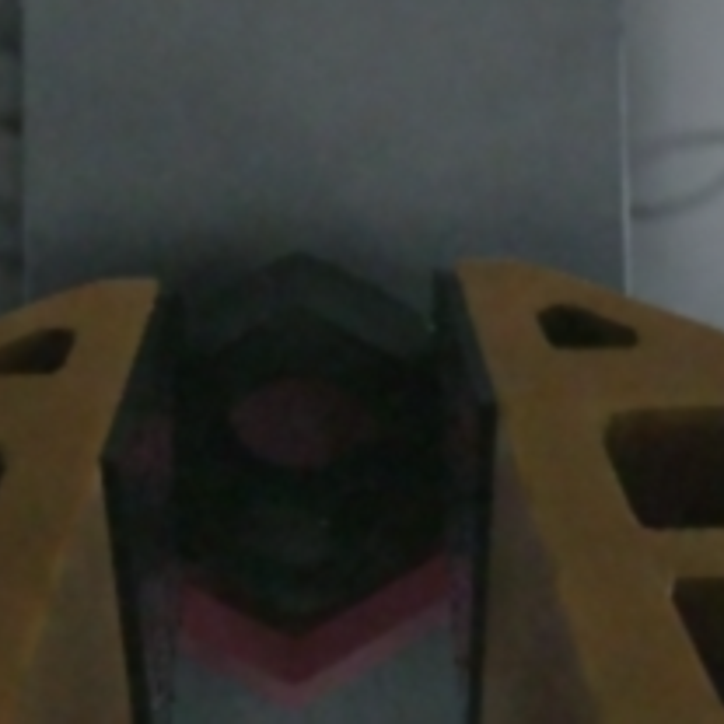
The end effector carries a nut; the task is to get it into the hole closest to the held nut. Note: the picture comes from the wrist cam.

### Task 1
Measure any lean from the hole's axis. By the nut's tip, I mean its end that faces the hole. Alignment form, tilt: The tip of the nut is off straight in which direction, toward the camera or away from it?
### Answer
The tip is off straight by 7° toward the camera.
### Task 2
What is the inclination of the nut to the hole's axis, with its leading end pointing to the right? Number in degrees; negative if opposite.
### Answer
-1
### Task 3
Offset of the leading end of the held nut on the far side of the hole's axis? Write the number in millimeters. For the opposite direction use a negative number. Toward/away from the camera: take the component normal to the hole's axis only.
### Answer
-8.4
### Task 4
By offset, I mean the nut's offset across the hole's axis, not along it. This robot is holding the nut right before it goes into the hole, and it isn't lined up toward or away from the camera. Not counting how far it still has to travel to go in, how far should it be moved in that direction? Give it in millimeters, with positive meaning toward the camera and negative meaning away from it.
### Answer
-8.4 mm
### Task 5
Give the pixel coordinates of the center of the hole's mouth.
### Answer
[289, 505]
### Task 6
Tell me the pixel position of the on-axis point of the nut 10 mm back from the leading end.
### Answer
[299, 463]
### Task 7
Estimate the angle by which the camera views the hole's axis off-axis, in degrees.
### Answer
22 degrees
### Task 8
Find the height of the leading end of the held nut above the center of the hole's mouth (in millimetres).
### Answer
1.2 mm
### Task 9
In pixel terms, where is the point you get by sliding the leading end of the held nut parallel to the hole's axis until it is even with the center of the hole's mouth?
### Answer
[301, 382]
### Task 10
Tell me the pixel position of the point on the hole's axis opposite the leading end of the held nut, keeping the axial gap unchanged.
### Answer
[289, 512]
